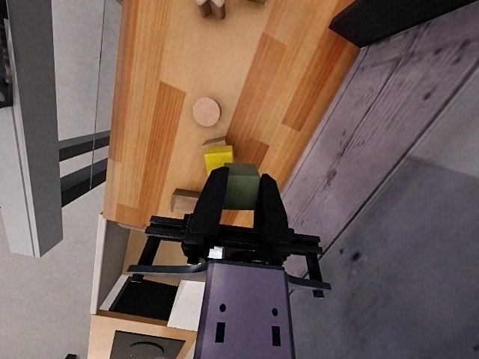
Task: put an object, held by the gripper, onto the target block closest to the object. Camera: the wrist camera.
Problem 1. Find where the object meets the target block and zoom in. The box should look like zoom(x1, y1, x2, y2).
zoom(150, 120, 270, 240)
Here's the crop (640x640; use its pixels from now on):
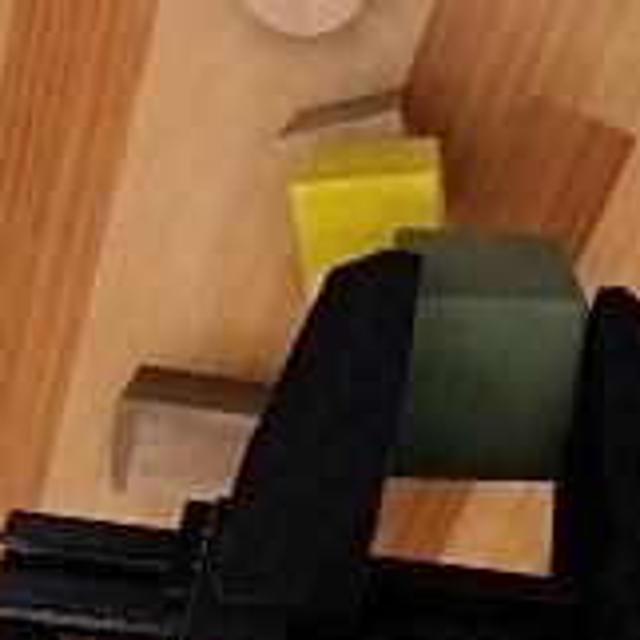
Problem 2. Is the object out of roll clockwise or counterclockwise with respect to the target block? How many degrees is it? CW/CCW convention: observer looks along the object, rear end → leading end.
clockwise, 7.8°
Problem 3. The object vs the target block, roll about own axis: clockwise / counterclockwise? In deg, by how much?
clockwise, 7.8°
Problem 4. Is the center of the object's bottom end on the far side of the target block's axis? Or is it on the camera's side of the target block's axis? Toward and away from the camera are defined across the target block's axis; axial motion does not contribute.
camera's side
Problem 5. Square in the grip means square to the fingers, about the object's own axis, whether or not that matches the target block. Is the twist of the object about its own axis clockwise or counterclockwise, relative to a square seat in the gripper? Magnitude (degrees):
counterclockwise, 6.8°
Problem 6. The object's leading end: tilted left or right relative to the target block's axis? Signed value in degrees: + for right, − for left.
0.5
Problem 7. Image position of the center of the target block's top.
[372, 249]
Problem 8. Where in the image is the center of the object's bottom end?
[473, 311]
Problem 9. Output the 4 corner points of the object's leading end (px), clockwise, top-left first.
[392, 223], [565, 232], [547, 392], [389, 385]
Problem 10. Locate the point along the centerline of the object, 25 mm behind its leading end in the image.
[478, 387]
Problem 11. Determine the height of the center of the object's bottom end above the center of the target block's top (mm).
31 mm
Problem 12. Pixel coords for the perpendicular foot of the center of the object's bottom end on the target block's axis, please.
[358, 315]
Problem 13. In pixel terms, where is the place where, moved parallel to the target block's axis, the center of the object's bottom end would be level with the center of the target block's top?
[468, 245]
